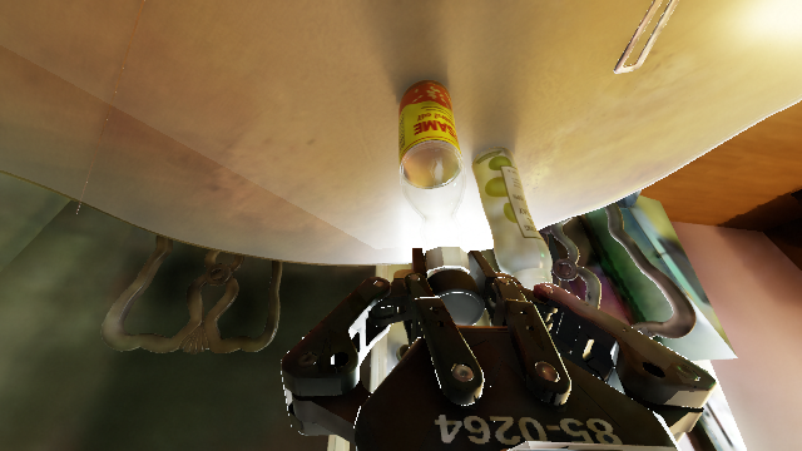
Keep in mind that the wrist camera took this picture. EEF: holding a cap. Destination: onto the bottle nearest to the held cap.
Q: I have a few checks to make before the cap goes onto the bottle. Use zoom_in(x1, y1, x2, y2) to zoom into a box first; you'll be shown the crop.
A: zoom_in(370, 230, 500, 360)
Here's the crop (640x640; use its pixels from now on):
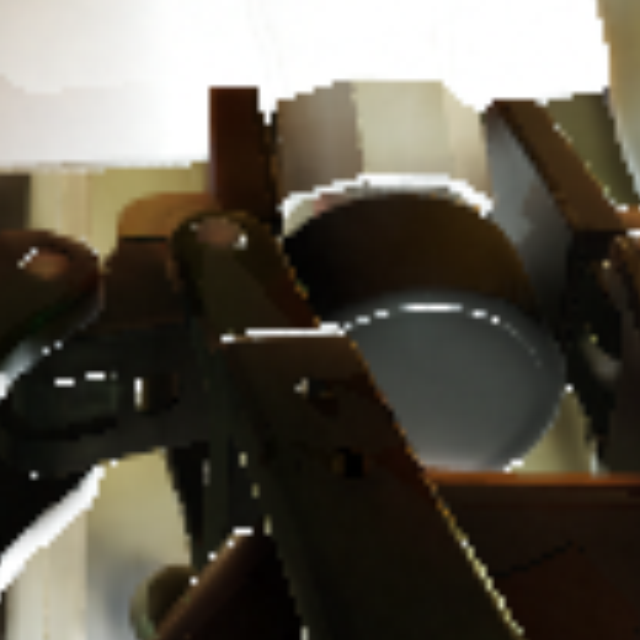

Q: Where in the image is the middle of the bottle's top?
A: (379, 220)

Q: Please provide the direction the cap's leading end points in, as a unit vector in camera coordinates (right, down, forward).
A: [-0.01, -0.49, 0.87]

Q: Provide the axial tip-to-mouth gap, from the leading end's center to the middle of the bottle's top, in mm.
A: 10 mm

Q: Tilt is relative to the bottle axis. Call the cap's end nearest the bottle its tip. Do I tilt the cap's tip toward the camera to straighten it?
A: Yes.

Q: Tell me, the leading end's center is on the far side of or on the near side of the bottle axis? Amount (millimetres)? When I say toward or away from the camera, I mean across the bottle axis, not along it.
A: 0 mm

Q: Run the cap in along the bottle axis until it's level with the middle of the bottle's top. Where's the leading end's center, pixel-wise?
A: (376, 221)

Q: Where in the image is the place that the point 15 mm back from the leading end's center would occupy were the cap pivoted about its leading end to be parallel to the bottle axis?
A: (401, 420)

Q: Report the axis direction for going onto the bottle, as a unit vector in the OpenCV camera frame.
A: [-0.01, -0.84, 0.55]

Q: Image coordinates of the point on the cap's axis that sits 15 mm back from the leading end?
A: (409, 391)

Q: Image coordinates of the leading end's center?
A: (385, 297)

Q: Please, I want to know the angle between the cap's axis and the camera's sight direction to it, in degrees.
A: 46.0°
